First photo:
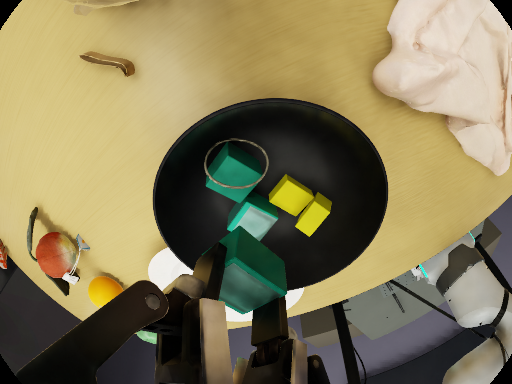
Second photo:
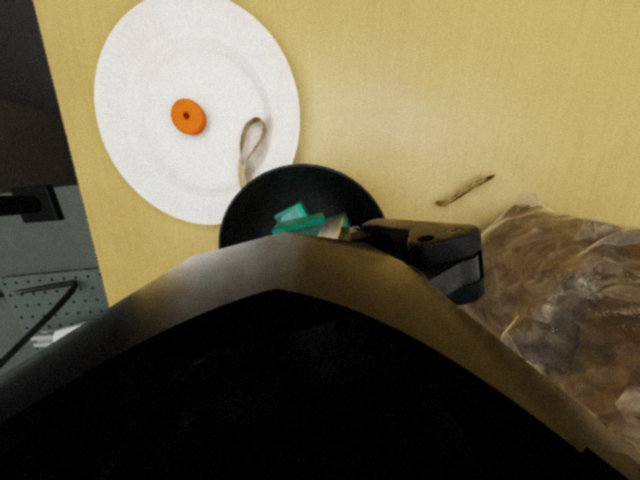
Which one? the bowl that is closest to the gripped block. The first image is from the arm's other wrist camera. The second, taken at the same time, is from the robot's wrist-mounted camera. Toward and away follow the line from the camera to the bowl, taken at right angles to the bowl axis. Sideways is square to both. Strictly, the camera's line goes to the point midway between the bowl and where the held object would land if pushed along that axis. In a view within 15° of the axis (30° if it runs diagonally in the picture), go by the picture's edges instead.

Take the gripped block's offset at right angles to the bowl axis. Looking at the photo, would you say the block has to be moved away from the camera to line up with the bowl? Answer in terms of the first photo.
No
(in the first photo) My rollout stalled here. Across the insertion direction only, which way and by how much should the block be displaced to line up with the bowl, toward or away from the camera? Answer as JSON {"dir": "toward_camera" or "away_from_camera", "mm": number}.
{"dir": "toward_camera", "mm": 7.5}
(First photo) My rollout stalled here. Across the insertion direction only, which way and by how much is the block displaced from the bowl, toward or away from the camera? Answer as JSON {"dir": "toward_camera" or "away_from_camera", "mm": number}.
{"dir": "away_from_camera", "mm": 7.5}
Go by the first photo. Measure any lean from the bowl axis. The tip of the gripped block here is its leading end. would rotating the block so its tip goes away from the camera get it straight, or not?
no
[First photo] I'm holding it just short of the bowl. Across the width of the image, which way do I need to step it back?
To the right.
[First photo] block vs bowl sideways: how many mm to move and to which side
21.0 mm, right
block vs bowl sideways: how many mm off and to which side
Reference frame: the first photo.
21.0 mm, left
